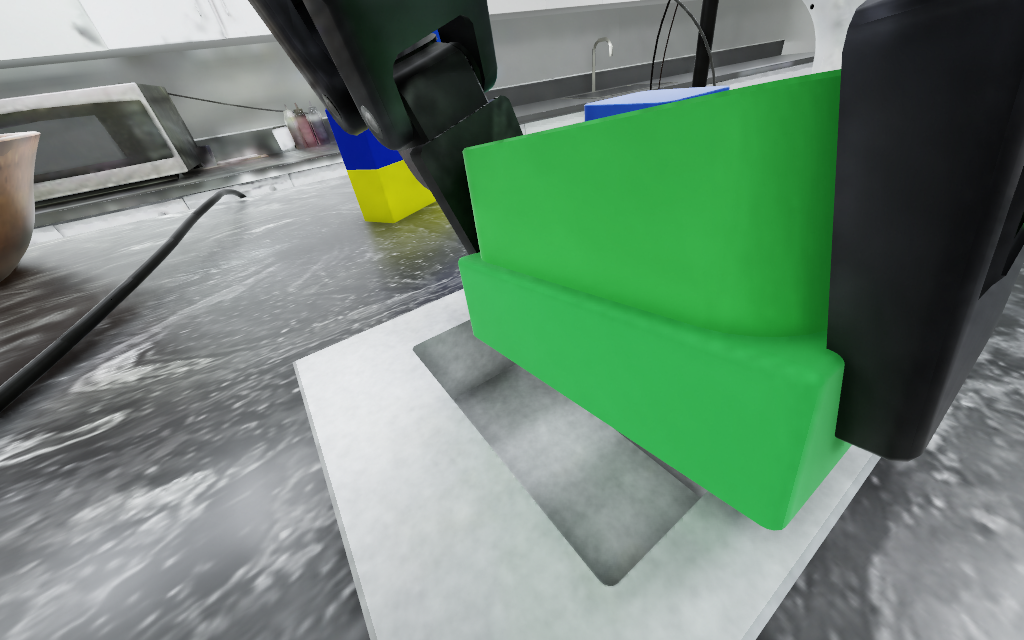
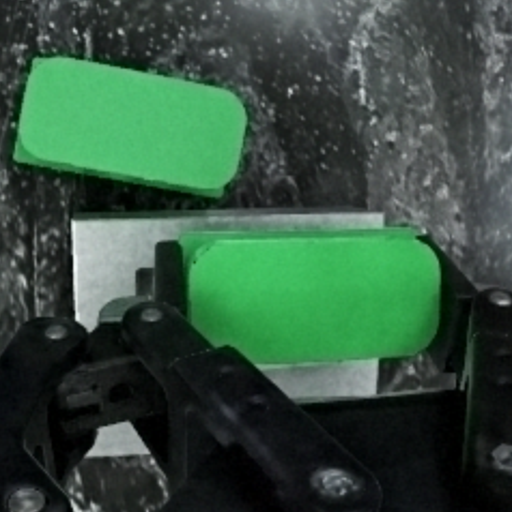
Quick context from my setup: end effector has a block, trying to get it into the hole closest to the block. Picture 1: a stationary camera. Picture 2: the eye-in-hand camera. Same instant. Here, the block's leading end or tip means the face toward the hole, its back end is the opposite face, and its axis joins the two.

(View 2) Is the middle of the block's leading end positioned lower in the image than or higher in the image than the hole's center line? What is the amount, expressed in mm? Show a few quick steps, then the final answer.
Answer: Leading end at (290, 284), hole at (246, 318)
Gap along the axis ≈ 7.3 mm
Pushed straight in, it lands at (282, 280)
Its miss has a component of 36.9 px up in the image
Scale that way ≈ 3.29 px/mm
Offset = 36.9 / 3.29 = 11.2 mm
Answer: Higher, 11.2 mm
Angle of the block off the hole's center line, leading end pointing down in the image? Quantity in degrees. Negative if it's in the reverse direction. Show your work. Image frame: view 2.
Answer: Leading end at (290, 284)
30 mm back along its center line: (312, 297)
If it were straight, that would be at (329, 307)
The difference has a component of 10.5 px up in the image
At about 4.05 px/mm, that's 10.5 / 4.05 = 2.6 mm
Its back end leans asin(2.6 / 30) = 5° that way, so its leading end points down in the image
Answer: 5
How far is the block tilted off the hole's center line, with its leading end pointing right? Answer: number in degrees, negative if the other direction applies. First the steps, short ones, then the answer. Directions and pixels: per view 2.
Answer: Leading end at (290, 284)
30 mm back along its center line: (312, 297)
If it were straight, that would be at (329, 307)
The difference has a component of 16.9 px left
At about 3.86 px/mm, that's 16.9 / 3.86 = 4.4 mm
Its back end leans asin(4.4 / 30) = 8° that way, so its leading end points right
Answer: 8
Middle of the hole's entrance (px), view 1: (544, 384)
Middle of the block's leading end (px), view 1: (625, 358)
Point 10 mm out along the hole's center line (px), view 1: (540, 346)
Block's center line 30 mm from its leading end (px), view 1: (623, 185)
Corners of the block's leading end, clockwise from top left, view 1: (471, 334), (572, 294), (891, 397), (777, 539)
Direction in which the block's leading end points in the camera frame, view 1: [0.14, 0.90, 0.41]
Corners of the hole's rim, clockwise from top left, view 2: (135, 268), (349, 258), (345, 362), (138, 378)
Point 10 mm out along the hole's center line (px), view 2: (255, 327)
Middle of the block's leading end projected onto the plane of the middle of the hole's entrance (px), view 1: (623, 386)
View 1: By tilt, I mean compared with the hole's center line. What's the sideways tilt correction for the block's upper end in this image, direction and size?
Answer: Right, 2°
